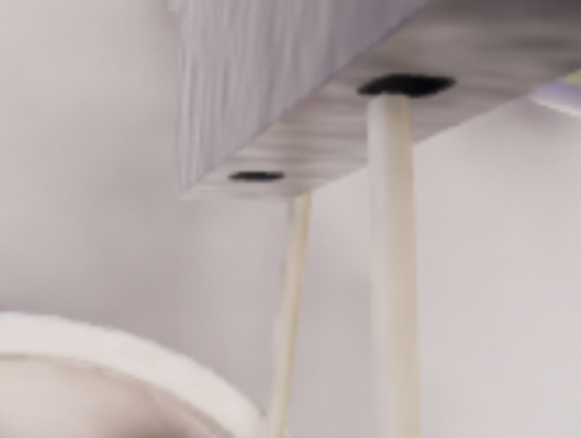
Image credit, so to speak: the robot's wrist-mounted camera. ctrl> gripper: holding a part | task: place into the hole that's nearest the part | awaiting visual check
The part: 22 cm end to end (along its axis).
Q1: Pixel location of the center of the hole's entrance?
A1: [406, 86]

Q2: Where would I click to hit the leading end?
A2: [387, 99]

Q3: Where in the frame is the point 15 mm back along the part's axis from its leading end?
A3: [392, 236]

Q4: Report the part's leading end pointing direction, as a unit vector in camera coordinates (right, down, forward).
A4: [-0.01, -0.98, 0.18]

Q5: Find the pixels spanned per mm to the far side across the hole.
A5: 2.0

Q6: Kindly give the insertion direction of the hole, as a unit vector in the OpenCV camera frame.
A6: [0.00, -0.99, 0.12]

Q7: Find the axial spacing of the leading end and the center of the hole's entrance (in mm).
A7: 1.8 mm

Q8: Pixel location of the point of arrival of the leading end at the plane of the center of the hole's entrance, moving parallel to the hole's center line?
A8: [387, 83]

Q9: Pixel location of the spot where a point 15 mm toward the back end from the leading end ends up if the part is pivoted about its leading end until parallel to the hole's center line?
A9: [390, 237]

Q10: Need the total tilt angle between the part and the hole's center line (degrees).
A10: 3 degrees
